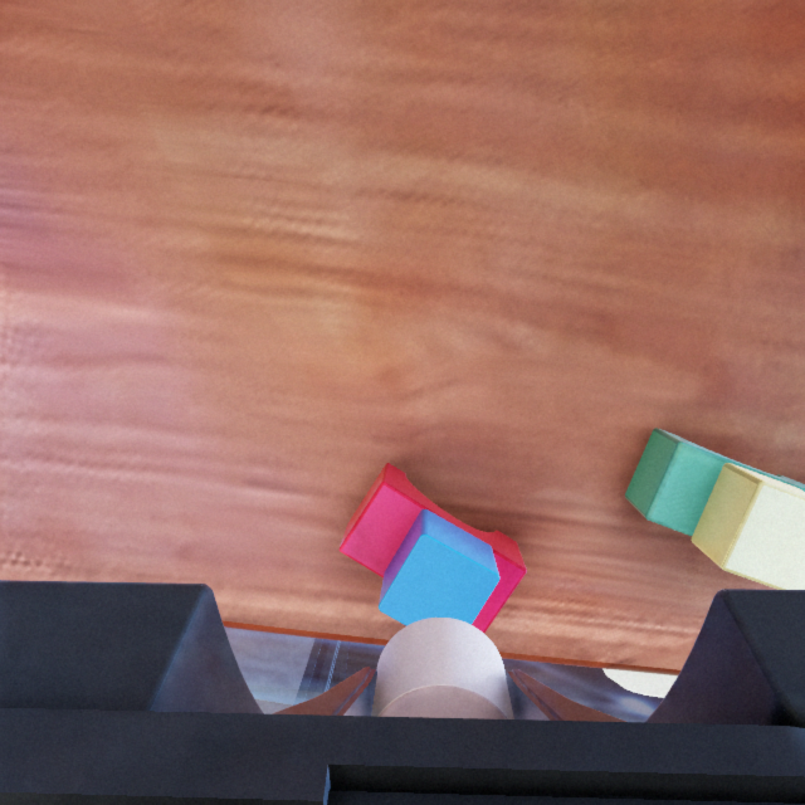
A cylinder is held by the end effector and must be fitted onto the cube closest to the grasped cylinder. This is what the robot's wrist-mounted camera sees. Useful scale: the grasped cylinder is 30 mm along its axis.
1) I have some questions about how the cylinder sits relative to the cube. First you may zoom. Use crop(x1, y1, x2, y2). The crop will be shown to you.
crop(220, 380, 630, 790)
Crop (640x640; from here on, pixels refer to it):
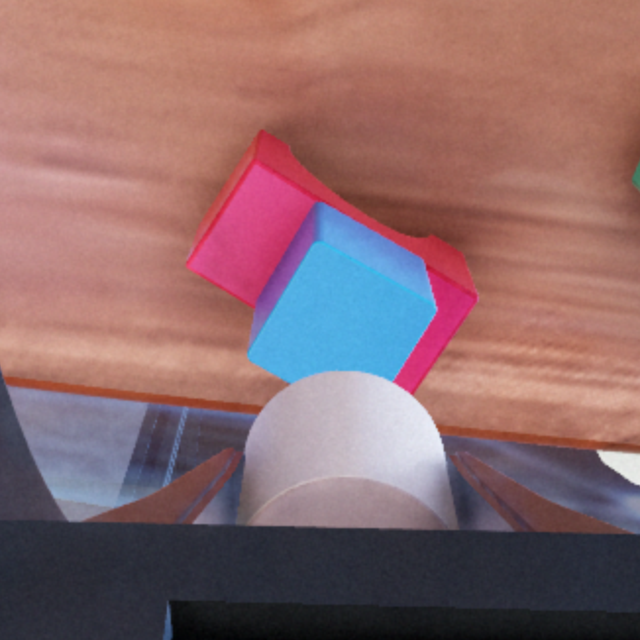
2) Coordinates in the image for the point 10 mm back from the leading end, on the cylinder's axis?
[345, 502]
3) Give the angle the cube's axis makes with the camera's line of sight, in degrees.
22
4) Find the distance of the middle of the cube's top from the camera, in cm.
24.3 cm
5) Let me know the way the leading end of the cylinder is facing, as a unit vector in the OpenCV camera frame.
[0.04, -0.13, 0.99]
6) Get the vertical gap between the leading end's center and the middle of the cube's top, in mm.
69.7
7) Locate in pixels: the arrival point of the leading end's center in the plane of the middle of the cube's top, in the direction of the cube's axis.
[337, 290]
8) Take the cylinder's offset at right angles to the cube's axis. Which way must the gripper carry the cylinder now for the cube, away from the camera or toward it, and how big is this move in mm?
Away from the camera, 9.1 mm.
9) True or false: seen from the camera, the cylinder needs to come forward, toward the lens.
False
